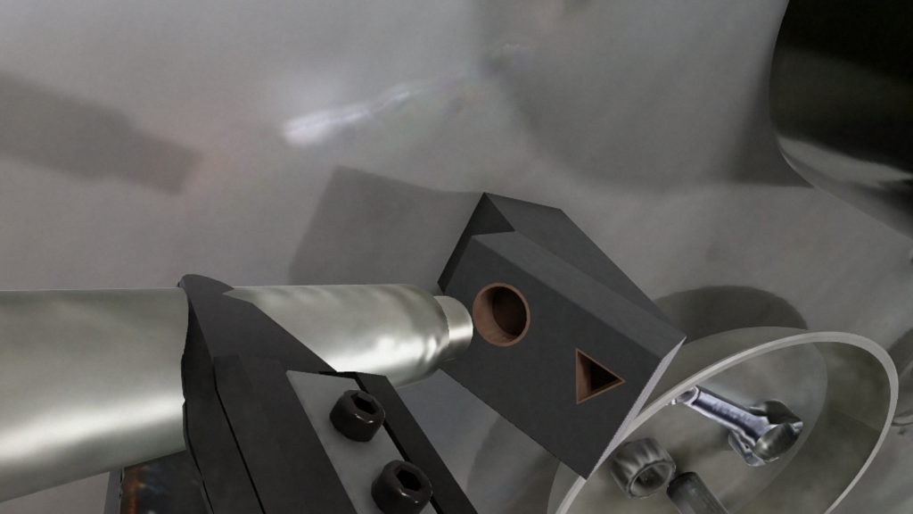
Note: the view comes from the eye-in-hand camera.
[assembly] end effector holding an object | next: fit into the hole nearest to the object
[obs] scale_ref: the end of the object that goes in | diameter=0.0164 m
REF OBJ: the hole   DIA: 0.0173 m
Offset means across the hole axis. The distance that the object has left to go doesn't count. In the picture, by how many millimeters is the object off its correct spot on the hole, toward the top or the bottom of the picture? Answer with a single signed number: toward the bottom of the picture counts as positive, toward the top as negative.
-1 mm

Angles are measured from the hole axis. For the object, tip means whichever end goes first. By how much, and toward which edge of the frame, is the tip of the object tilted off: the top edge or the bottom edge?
5° toward the bottom edge

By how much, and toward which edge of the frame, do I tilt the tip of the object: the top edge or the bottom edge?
5° toward the top edge

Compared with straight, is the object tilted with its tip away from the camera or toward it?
It's tilted with its tip away from the camera.

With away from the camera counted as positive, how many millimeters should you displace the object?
2 mm
